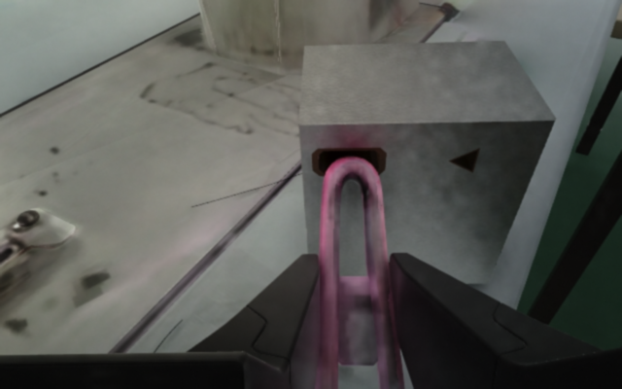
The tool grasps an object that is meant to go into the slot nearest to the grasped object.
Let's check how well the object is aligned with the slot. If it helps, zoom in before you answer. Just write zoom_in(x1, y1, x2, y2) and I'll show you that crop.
zoom_in(190, 59, 520, 389)
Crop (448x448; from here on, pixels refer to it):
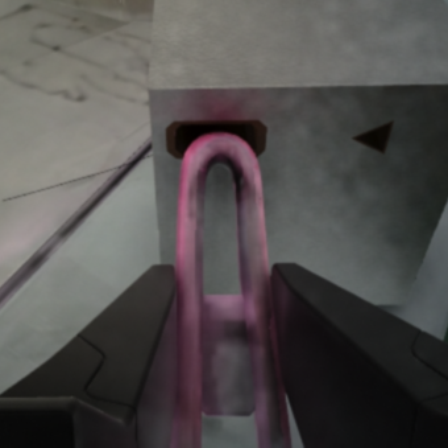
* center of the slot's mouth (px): [216, 140]
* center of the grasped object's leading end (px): [218, 137]
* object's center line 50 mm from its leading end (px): [227, 389]
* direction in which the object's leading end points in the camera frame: [0.01, -0.89, 0.45]
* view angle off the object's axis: 59 deg
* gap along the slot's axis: 1 mm
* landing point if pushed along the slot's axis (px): [217, 133]
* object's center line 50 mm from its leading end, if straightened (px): [232, 352]
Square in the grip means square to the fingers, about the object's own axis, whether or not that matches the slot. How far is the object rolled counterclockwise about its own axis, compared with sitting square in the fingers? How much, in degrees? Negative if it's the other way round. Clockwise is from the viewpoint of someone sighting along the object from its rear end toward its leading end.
+1
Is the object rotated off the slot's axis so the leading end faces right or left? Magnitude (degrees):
right, 1 deg
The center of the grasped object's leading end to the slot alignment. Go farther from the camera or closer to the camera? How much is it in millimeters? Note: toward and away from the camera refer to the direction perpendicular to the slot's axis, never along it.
farther, 2 mm
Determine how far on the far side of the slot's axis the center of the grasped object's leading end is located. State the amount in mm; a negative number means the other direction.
-2
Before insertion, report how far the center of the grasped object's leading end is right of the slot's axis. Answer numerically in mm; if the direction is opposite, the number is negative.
0
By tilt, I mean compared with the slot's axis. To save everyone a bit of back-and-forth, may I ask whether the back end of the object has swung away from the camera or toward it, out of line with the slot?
Away
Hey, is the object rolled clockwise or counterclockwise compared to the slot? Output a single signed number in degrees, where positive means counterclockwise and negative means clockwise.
-1
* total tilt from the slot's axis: 19 deg
